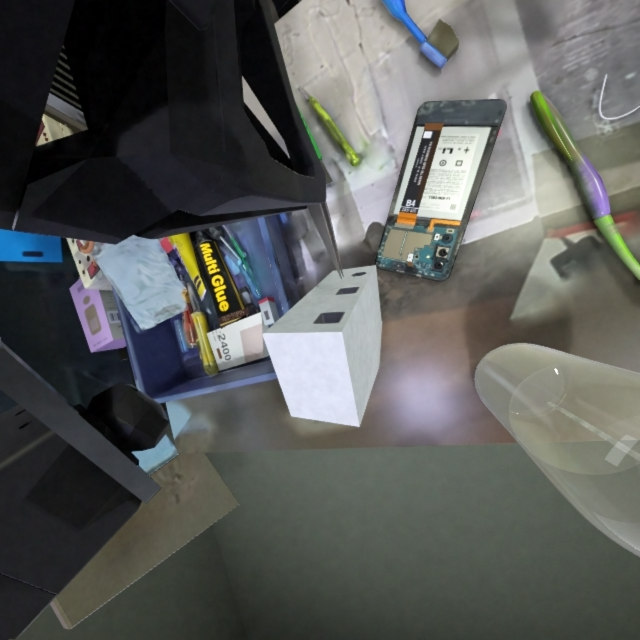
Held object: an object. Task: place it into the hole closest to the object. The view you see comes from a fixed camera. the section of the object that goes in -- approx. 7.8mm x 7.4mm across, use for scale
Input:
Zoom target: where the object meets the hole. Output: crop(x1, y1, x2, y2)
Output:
crop(280, 210, 380, 310)
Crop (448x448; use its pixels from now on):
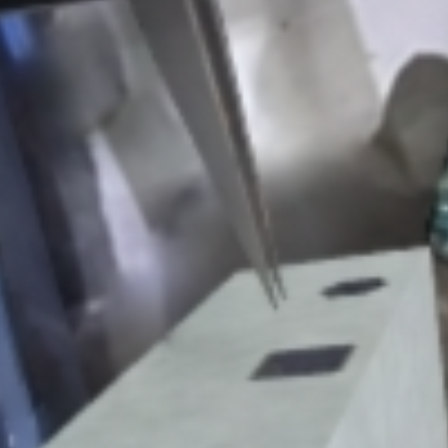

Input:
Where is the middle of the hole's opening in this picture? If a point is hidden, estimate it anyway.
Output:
(303, 361)

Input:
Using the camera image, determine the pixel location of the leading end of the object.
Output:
(280, 304)

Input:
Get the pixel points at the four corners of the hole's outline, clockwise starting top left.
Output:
(272, 352), (353, 344), (337, 372), (251, 379)

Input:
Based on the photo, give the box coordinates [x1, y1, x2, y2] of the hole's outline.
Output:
[251, 344, 353, 379]

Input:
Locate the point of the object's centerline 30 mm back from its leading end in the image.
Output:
(214, 113)

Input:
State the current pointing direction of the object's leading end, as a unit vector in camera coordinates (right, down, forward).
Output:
[0.35, 0.73, 0.58]

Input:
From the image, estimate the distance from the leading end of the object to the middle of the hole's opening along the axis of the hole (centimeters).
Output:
0.98 cm

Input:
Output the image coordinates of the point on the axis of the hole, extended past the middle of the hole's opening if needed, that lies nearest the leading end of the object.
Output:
(293, 300)

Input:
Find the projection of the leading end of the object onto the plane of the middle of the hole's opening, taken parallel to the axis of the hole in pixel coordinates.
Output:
(290, 366)

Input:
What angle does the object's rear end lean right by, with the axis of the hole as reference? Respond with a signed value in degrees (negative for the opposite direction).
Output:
-9

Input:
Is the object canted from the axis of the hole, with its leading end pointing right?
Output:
yes

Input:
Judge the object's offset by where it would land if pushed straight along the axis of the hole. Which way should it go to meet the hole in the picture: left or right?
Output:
Right

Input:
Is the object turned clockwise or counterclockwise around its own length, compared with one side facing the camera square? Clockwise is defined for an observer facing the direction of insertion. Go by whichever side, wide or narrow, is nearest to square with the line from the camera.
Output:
clockwise

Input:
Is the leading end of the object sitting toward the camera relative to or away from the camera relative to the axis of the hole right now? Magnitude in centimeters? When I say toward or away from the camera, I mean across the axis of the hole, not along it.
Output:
Can't tell exactly from this view: somewhere between 0.90 cm toward and 0.20 cm away. A closer look or another angle would help.

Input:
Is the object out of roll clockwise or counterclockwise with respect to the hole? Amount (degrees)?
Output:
Can't tell exactly from this view: somewhere between 30° clockwise and 11° counterclockwise. I'd look again from closer, or from another side.

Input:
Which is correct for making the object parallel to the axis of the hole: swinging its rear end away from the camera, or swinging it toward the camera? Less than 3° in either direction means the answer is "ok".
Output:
away

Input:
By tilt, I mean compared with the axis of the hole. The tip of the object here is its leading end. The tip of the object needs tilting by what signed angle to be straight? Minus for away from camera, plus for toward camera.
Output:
+14°

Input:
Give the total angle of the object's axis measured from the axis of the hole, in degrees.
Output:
17°
